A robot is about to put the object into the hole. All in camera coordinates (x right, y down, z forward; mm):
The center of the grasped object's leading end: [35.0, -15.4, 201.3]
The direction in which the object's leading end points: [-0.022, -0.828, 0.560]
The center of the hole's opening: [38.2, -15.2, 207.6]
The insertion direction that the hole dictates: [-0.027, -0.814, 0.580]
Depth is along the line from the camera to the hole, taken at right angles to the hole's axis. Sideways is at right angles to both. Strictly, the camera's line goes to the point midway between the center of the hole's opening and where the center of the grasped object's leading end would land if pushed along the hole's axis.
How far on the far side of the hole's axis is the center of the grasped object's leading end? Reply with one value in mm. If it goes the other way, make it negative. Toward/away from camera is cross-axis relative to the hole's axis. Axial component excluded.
-5.8
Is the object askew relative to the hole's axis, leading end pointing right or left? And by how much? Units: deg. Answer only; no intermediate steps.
right, 1 degree
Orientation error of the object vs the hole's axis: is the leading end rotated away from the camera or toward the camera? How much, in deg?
toward, 1 degree
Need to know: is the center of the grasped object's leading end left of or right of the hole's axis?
left
